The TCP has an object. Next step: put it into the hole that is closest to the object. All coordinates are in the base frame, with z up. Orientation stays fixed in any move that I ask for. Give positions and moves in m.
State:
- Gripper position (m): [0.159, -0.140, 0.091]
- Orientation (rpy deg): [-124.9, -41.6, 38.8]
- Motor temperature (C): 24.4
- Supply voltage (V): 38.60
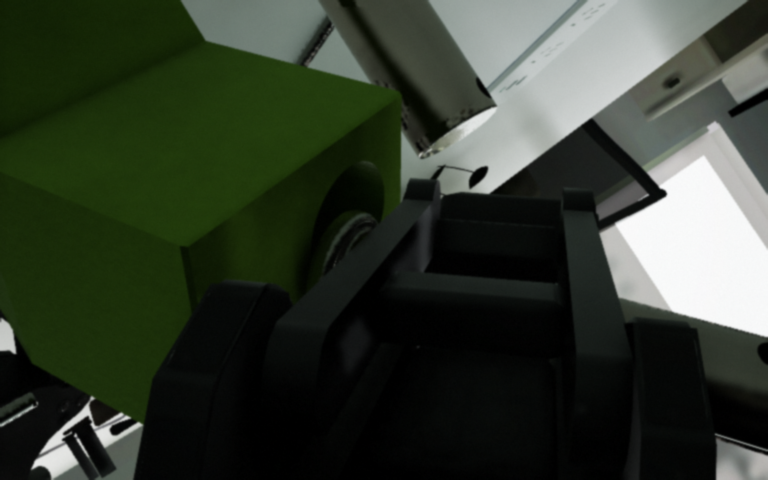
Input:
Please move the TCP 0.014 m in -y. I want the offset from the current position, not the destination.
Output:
[0.000, -0.014, 0.000]
